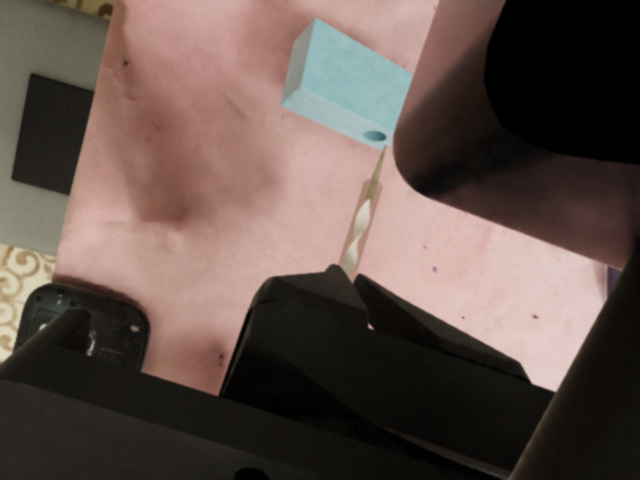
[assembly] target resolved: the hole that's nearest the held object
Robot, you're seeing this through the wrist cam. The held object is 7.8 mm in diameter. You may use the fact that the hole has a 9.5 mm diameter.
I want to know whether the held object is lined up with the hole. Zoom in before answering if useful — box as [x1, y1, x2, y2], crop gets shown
[320, 100, 440, 220]
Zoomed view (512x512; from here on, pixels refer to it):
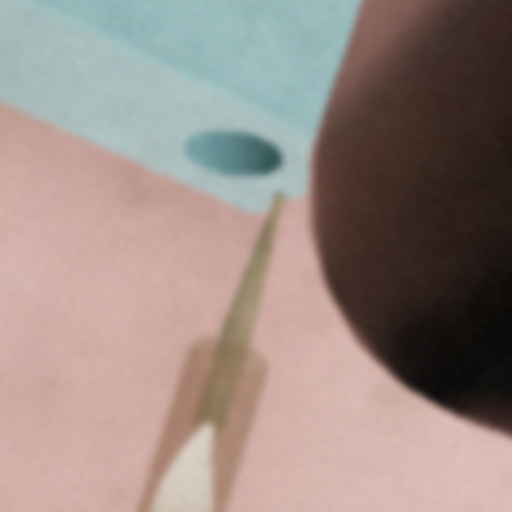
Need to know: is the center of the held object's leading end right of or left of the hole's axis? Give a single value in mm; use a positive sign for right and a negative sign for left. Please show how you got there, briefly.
Leading end at (280, 193), hole at (233, 154)
Gap along the axis ≈ 4.2 mm
Pushed straight in, it lands at (287, 151)
Its miss has a component of 52.9 px right
Scale that way ≈ 10.64 px/mm
Offset = 52.9 / 10.64 = 5.0 mm
Final answer: 5.0
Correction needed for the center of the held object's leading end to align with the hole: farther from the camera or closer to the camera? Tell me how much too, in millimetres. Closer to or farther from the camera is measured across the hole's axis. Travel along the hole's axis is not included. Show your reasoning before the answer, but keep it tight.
Leading end at (280, 193), hole at (233, 154)
Gap along the axis ≈ 4.2 mm
Pushed straight in, it lands at (287, 151)
Its miss has a component of 10.5 px closer to the camera
Scale that way ≈ 4.8 px/mm
Offset = 10.5 / 4.8 = 2.2 mm
Final answer: 2.2 mm farther
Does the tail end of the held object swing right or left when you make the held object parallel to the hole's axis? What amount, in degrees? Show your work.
Leading end at (280, 193)
30 mm back along its center line: (189, 485)
If it were straight, that would be at (228, 500)
The difference has a component of 41.0 px left
At about 11.2 px/mm, that's 41.0 / 11.2 = 3.7 mm
Its tail end leans asin(3.7 / 30) = 7° that way, so its leading end points right
Final answer: 7° right
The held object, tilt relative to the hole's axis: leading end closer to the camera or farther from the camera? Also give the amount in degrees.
4° farther
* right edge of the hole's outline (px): (283, 161)
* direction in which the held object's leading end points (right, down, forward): [0.31, -0.92, 0.23]
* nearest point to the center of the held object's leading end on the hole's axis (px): (226, 195)
